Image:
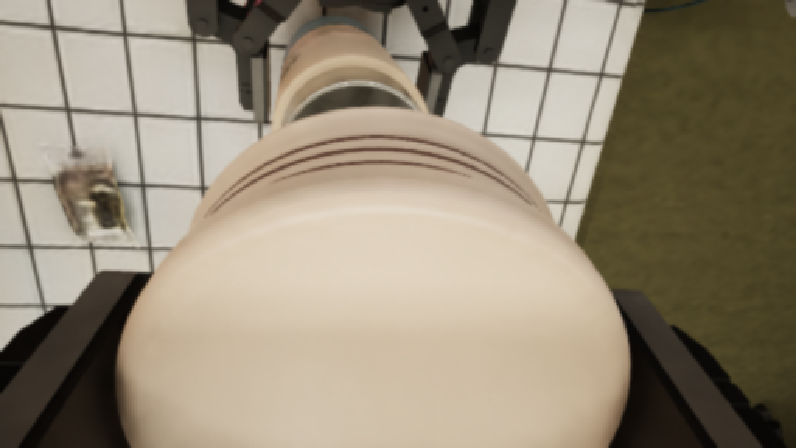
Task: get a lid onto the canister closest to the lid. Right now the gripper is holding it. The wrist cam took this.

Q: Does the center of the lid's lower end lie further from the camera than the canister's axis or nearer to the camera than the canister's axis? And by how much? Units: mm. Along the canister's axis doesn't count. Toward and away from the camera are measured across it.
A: 15 mm nearer
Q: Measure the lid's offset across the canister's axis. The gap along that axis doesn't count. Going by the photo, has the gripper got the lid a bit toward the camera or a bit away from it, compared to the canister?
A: A bit toward the camera, 15 mm.
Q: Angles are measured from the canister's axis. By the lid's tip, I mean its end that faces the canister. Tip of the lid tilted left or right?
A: Right
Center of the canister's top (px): (358, 160)
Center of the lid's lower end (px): (375, 287)
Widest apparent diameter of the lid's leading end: 373 px
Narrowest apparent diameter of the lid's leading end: 310 px
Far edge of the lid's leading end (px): (407, 414)
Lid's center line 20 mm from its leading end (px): (378, 368)
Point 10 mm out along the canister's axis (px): (361, 171)
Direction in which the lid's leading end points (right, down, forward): [-0.05, -0.47, 0.88]
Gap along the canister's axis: 100 mm
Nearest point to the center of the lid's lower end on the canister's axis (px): (406, 345)
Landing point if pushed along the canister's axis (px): (341, 123)
